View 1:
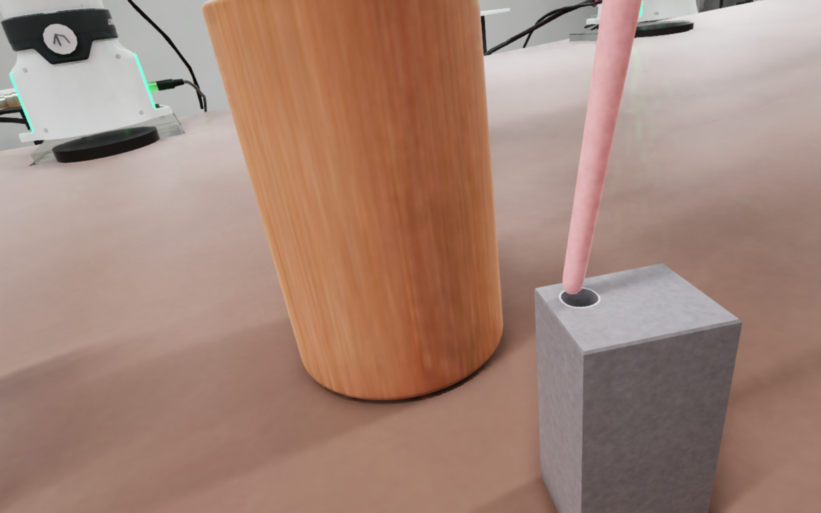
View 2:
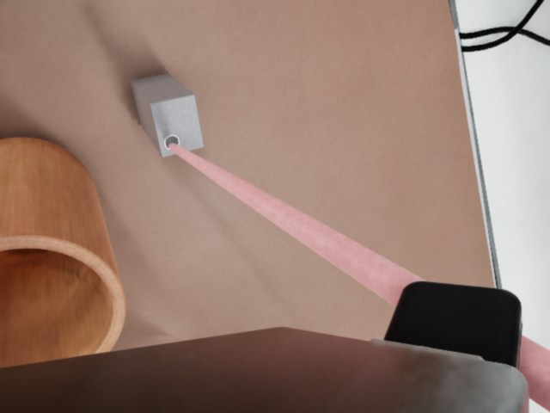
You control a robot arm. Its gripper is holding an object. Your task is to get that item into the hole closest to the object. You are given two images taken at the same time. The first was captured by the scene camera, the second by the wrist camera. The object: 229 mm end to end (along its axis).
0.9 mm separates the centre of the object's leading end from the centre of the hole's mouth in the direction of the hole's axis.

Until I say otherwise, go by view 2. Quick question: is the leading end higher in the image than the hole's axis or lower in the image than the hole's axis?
lower
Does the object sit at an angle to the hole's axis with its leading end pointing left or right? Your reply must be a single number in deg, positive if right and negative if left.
-5
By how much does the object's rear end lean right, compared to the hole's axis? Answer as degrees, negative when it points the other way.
+5
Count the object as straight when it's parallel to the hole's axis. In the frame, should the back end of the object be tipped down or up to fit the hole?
down
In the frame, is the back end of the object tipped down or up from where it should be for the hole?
up
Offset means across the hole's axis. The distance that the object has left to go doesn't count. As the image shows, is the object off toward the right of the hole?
No
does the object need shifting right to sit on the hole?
yes
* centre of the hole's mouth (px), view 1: (579, 297)
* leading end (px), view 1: (571, 292)
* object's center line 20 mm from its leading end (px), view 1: (586, 205)
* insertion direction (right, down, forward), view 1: [0.14, 0.89, 0.44]
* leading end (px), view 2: (171, 145)
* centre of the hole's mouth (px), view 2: (172, 142)
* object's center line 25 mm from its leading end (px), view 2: (186, 155)
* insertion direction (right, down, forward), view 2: [-0.41, -0.42, 0.81]
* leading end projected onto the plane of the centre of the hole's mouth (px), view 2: (170, 145)
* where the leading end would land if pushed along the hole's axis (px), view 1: (571, 296)
